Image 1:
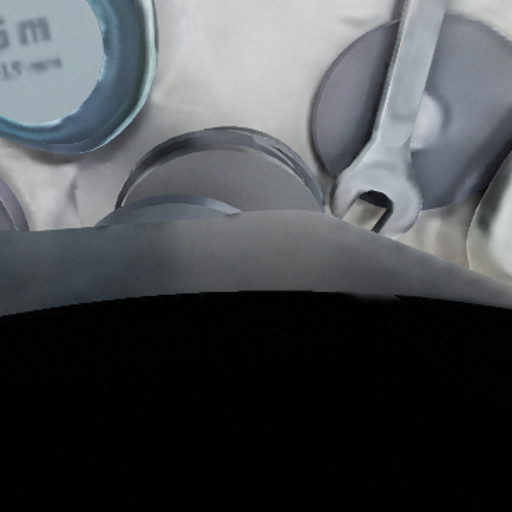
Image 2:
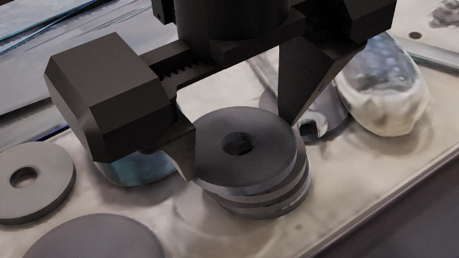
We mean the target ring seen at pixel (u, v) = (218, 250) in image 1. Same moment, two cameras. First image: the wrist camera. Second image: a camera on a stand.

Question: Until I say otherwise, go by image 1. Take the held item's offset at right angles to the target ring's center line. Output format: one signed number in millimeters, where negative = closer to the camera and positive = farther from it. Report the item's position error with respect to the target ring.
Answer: 8.1
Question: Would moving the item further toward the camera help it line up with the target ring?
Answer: Yes
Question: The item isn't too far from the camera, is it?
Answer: Yes, it is.
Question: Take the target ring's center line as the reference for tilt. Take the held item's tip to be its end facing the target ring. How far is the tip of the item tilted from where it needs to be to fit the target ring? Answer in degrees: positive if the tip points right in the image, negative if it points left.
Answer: -3°
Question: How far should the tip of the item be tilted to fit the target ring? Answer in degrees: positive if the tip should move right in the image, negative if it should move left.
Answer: +3°
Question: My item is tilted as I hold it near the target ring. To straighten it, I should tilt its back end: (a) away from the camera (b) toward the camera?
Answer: a
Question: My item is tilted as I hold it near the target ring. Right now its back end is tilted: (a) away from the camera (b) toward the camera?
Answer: b
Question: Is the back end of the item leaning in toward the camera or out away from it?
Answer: toward
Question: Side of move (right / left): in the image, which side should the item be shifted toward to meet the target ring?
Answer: Right
